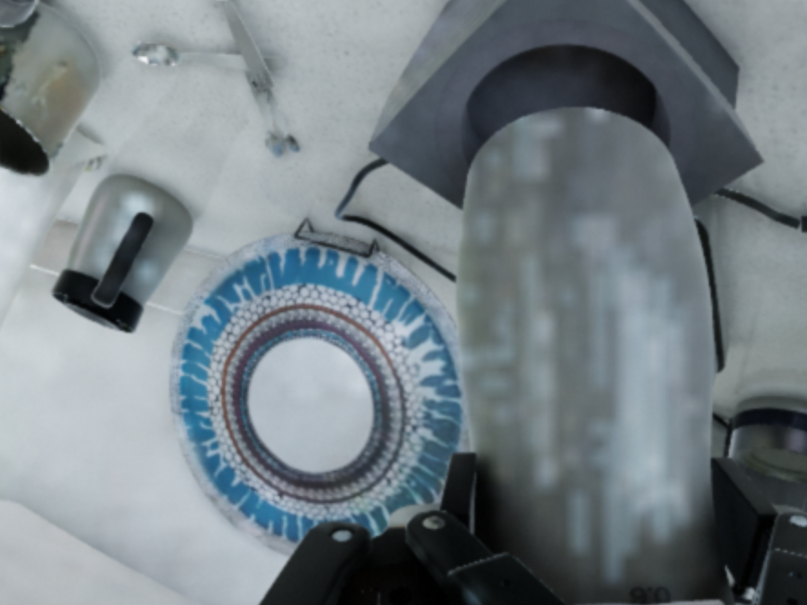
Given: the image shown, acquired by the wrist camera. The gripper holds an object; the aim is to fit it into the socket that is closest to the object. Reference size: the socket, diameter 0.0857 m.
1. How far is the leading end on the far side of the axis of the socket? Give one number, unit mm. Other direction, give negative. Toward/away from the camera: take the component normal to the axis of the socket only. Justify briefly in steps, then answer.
Leading end at (572, 182), socket at (566, 139)
Gap along the axis ≈ 23.2 mm
Pushed straight in, it lands at (568, 151)
Its miss has a component of 12.3 px to the far side
Scale that way ≈ 2.02 px/mm
Offset = 12.3 / 2.02 = 6.1 mm
Answer: 6.1
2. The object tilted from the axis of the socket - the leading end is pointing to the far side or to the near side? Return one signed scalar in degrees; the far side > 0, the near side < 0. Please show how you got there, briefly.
Leading end at (572, 182)
50 mm back along its center line: (582, 289)
If it were straight, that would be at (581, 270)
The difference has a component of 20.4 px to the far side
At about 2.14 px/mm, that's 20.4 / 2.14 = 9.5 mm
Its back end leans asin(9.5 / 50) = 11° that way, so its leading end points to the near side
Answer: -11
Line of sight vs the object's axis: 46°
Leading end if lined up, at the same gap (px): (569, 169)
